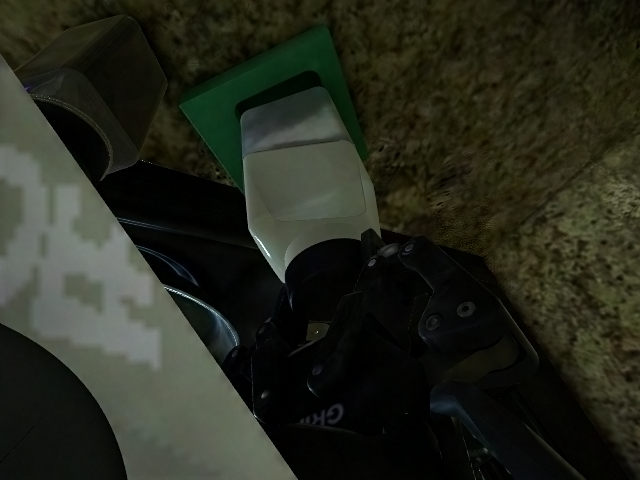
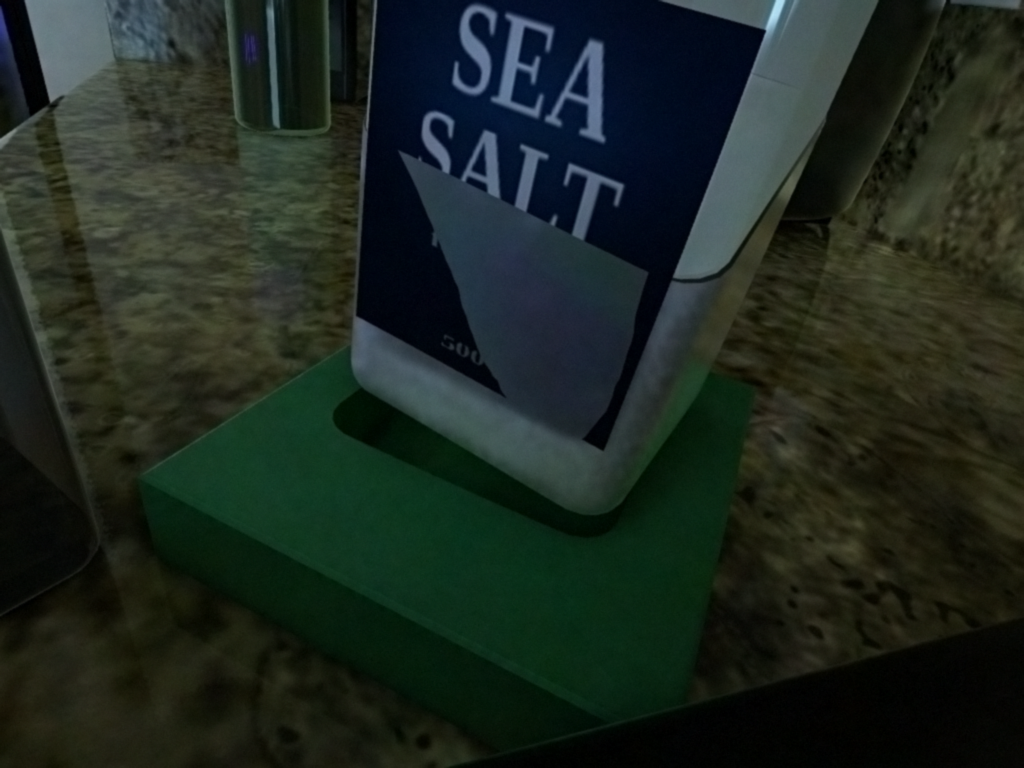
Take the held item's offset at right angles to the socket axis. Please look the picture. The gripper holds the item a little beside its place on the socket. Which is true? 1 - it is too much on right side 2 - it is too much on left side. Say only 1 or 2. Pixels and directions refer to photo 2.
1
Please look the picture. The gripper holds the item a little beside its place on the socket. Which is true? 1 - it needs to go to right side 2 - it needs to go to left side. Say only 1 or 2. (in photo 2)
2
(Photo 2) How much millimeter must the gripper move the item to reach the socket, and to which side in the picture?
4.3 mm to the left
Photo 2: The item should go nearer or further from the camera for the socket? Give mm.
Further, 1.8 mm.
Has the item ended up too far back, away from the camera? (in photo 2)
No
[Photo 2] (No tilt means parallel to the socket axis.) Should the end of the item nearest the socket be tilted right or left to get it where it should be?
right
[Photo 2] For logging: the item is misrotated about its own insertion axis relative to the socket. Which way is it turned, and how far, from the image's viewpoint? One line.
clockwise 7 degrees
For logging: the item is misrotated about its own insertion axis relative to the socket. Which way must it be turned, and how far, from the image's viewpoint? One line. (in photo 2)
counterclockwise 7 degrees
